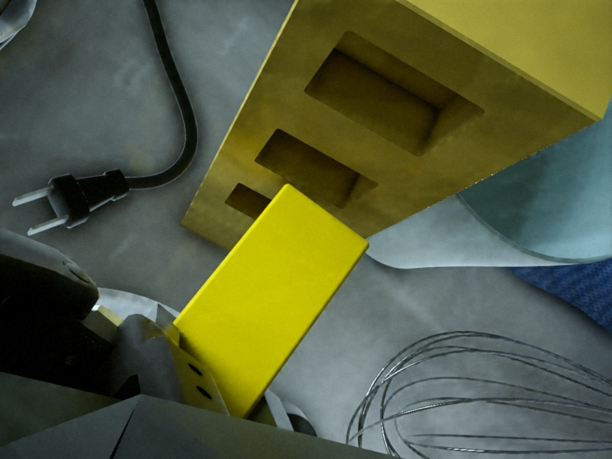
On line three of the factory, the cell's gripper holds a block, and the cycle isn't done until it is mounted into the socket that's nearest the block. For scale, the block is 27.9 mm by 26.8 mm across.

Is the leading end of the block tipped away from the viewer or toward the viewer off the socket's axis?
Away

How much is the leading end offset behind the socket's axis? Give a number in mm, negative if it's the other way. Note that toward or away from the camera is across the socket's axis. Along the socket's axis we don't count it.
+12.8

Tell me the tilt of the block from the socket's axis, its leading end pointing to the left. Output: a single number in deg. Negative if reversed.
-11

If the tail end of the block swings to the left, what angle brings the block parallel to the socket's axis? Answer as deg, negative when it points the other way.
-11

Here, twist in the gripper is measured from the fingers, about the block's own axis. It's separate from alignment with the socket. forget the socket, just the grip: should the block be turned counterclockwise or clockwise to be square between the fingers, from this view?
clockwise

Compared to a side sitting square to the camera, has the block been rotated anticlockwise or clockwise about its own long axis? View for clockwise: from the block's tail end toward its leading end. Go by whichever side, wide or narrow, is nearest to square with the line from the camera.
Anticlockwise

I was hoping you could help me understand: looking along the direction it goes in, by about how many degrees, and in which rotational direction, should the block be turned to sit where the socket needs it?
8° clockwise

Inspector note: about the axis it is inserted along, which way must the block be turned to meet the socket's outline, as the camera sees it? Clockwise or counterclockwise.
clockwise
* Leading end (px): [318, 229]
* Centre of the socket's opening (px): [312, 172]
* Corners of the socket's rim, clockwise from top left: [277, 127], [379, 184], [342, 209], [253, 161]
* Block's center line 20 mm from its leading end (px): [275, 286]
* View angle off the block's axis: 67 degrees
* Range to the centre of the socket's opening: 19.0 cm
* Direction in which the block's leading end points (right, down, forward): [0.57, -0.73, 0.38]
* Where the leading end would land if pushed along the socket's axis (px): [332, 200]
